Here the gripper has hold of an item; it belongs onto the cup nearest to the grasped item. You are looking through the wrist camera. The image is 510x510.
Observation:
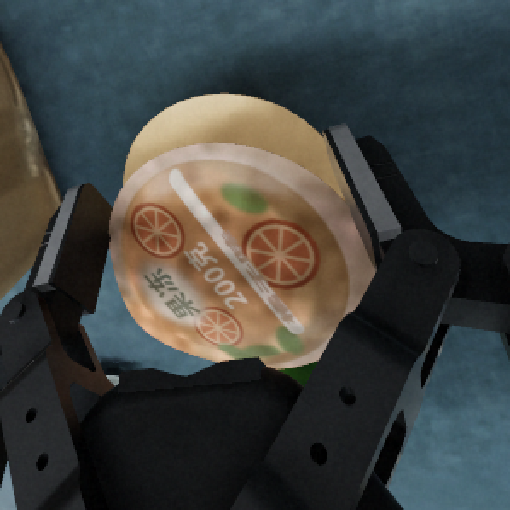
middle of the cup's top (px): (225, 209)
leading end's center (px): (224, 270)
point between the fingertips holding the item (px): (206, 160)
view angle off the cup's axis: 35 degrees
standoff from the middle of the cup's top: 24.7 mm
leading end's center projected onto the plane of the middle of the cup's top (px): (236, 226)

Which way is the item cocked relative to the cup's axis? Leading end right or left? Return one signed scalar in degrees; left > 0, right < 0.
-1

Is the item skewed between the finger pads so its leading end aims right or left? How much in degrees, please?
Can't tell exactly from this view: probably between 36 degrees left and 14 degrees right. A closer look or another angle would help.

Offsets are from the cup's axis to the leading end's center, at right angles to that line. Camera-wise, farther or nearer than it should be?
Farther

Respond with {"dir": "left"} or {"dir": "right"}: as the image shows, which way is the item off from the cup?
{"dir": "right"}
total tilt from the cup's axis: 2 degrees
